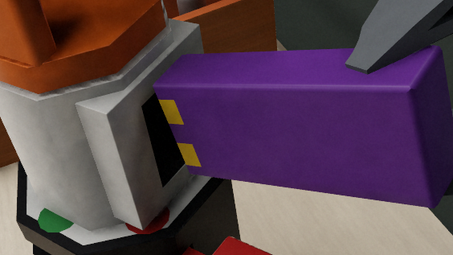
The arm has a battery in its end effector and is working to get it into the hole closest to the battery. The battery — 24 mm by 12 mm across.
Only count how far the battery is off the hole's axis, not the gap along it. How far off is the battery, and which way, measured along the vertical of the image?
4.2 mm toward the top
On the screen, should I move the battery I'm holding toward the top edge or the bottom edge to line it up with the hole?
bottom
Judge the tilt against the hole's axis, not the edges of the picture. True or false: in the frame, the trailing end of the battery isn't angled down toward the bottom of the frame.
True
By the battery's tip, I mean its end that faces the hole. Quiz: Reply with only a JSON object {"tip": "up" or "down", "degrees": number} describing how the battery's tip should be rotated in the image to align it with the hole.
{"tip": "up", "degrees": 11}
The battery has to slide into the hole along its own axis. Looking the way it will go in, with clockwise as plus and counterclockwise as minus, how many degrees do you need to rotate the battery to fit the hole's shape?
-2°
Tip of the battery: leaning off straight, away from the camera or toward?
Away
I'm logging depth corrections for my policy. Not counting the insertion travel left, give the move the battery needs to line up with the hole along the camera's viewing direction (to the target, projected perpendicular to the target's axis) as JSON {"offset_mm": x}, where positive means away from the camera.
{"offset_mm": 4.5}
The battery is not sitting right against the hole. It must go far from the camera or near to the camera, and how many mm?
Far from the camera, by 4.5 mm.
